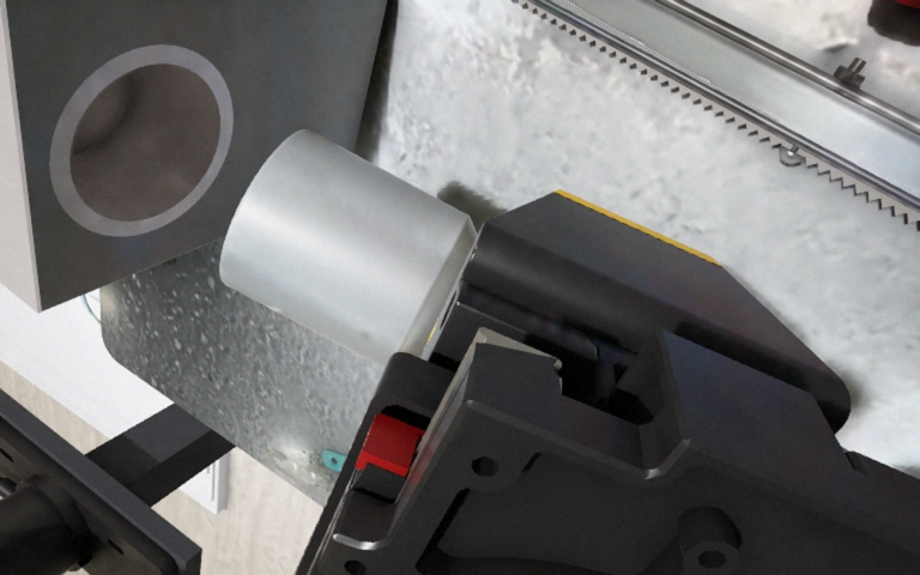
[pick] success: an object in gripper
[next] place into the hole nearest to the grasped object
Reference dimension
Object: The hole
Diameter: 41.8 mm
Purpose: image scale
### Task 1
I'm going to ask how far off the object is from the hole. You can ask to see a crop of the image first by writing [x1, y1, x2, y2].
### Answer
[0, 0, 540, 540]
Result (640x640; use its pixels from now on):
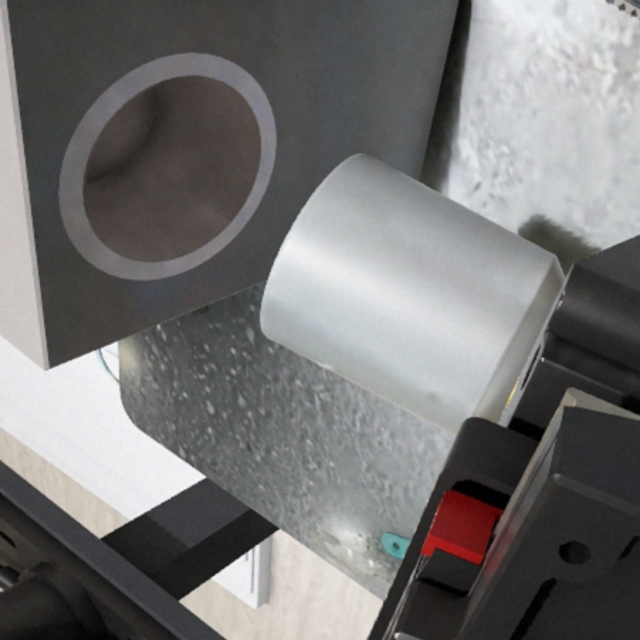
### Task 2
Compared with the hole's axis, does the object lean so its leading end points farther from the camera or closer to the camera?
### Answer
Closer
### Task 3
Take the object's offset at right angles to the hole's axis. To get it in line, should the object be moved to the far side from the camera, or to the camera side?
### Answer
To the camera side, 2 mm.
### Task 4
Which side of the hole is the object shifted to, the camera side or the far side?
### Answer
The far side, 2 mm.
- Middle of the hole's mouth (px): (181, 173)
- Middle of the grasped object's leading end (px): (319, 246)
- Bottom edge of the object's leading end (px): (268, 337)
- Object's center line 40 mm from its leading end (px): (497, 341)
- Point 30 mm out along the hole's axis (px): (285, 241)
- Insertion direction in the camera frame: [-0.82, -0.51, 0.27]
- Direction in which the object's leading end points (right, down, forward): [-0.88, -0.47, -0.04]
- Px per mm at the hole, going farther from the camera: 3.8
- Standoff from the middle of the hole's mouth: 36 mm
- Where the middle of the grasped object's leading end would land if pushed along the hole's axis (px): (195, 166)
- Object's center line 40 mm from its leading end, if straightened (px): (479, 349)
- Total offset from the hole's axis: 3 mm
